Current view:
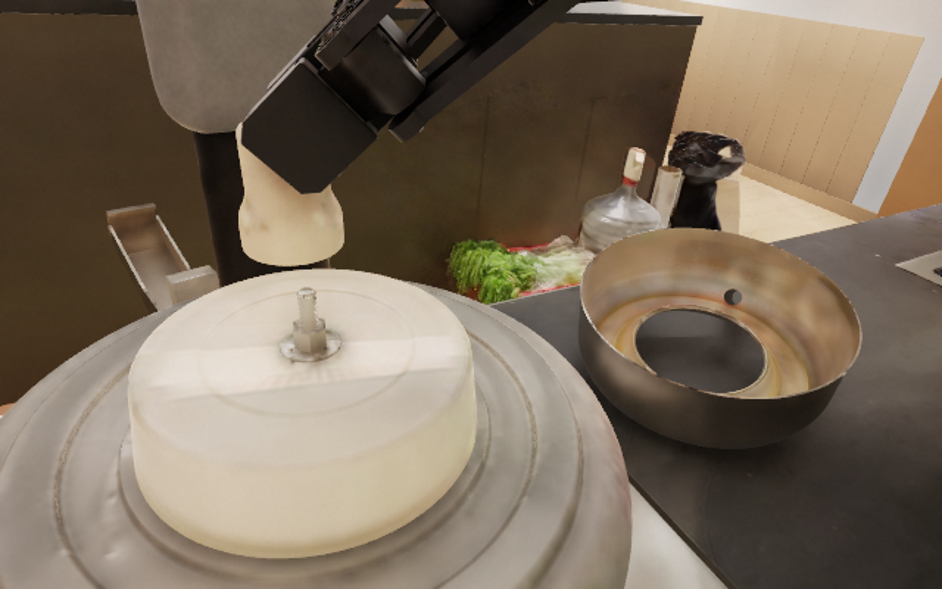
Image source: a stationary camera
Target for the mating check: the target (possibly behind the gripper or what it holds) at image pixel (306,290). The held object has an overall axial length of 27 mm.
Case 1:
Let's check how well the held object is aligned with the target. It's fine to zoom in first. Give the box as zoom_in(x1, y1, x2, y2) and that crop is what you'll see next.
zoom_in(220, 180, 400, 360)
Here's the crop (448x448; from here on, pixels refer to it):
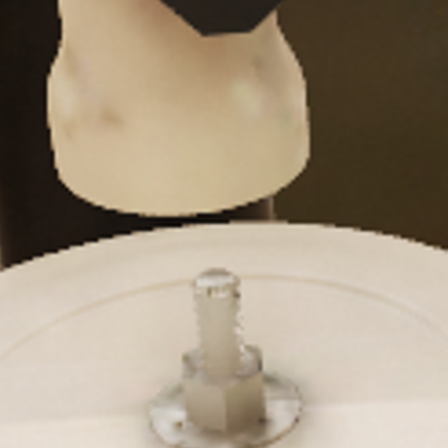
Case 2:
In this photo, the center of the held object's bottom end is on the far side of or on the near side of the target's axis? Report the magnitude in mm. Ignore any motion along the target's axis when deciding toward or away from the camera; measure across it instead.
Near side, 2.8 mm
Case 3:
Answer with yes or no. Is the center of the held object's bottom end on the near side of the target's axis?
Yes
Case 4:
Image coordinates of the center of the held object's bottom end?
[186, 160]
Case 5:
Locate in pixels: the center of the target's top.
[215, 277]
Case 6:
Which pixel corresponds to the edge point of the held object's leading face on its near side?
[190, 217]
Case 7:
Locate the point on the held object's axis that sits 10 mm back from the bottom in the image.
[174, 57]
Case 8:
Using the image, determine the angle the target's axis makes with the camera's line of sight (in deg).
59.2°
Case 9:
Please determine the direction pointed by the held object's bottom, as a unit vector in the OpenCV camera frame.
[-0.06, 0.86, 0.51]
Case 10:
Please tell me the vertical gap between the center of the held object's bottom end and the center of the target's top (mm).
14.2 mm
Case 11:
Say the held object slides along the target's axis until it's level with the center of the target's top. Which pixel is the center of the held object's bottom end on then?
[198, 293]
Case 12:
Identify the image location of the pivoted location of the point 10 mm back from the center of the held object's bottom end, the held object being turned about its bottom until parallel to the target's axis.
[176, 57]
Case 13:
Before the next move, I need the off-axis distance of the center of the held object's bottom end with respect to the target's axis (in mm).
3.2 mm
